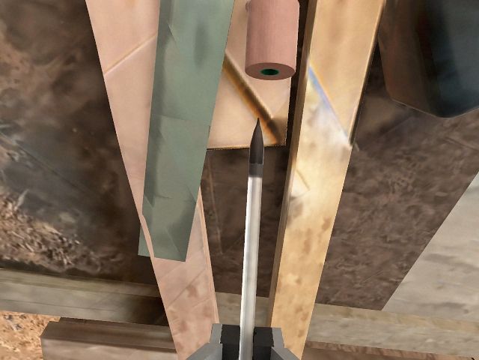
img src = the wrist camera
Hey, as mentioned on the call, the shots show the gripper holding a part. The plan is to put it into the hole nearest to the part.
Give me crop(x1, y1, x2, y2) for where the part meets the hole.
crop(190, 20, 340, 170)
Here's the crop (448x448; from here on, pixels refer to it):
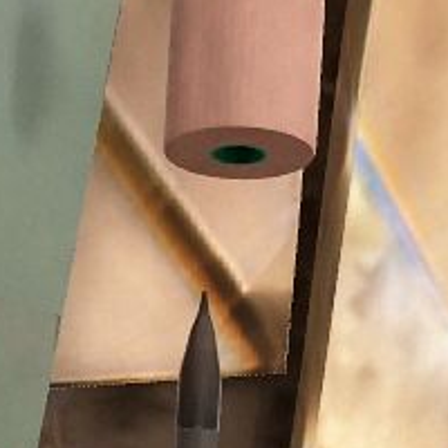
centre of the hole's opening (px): (238, 155)
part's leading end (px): (204, 291)
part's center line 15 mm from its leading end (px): (200, 375)
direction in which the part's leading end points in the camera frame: [0.06, -1.00, 0.04]
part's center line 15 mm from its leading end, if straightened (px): (199, 375)
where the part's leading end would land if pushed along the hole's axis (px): (212, 160)
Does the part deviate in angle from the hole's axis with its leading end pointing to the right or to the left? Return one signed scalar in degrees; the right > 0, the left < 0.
0
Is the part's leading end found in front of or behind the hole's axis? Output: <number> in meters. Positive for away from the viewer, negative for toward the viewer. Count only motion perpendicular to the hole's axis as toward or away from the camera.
0.0034
